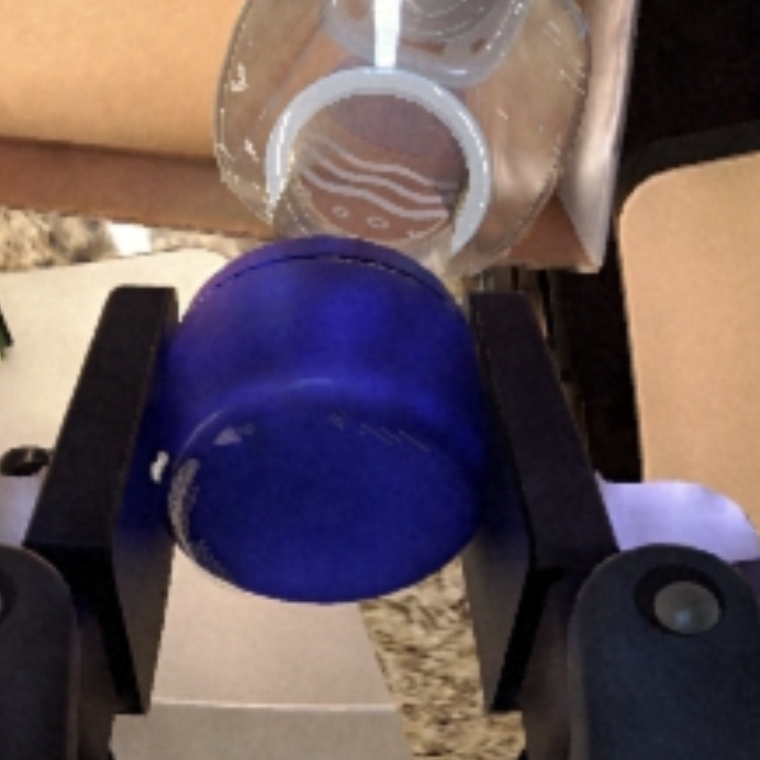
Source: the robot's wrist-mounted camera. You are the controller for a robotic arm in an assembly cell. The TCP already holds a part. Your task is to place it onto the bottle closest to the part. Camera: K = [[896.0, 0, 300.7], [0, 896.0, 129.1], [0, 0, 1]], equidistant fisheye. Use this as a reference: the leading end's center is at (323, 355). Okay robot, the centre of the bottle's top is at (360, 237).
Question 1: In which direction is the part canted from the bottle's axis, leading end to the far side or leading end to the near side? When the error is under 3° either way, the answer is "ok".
ok

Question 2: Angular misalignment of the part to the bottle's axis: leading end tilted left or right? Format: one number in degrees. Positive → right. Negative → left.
-9

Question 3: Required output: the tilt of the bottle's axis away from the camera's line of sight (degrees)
29°

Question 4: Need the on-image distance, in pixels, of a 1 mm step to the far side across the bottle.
6.9

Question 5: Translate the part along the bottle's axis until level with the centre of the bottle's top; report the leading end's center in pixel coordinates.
(358, 233)
